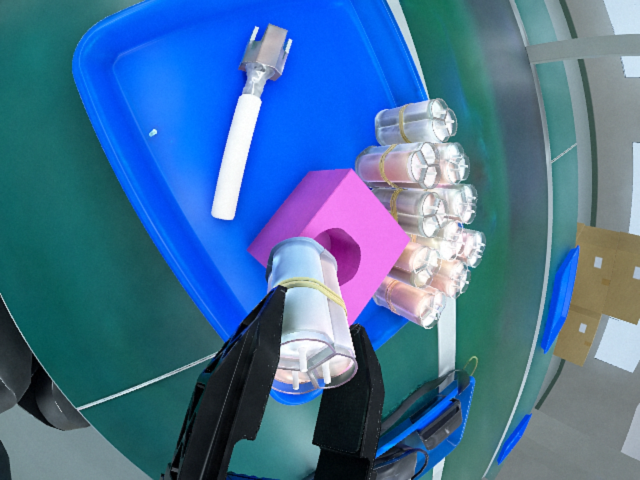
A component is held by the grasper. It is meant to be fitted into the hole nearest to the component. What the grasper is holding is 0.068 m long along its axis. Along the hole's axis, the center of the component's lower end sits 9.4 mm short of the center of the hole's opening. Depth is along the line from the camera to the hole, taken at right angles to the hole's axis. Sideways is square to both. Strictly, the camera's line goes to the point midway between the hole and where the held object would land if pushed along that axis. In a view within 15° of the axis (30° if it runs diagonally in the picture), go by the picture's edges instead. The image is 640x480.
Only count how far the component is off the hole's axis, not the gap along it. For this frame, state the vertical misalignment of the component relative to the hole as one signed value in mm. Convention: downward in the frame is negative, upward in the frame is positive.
-13.3 mm
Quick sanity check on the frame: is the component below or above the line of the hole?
Below
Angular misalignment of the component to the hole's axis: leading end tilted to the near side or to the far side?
Far side
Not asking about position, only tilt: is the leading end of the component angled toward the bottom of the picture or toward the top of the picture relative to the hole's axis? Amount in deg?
Up, 26°
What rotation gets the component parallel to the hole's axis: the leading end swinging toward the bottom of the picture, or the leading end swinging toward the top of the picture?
Down
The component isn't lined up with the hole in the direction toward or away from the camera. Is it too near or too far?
Too near
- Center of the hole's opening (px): x=334, y=260
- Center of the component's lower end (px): x=300, y=269
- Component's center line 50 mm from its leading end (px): x=305, y=342
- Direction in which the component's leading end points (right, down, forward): [-0.10, -0.48, 0.87]
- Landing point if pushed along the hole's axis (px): x=293, y=264
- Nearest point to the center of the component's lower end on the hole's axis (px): x=342, y=264
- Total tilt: 27°
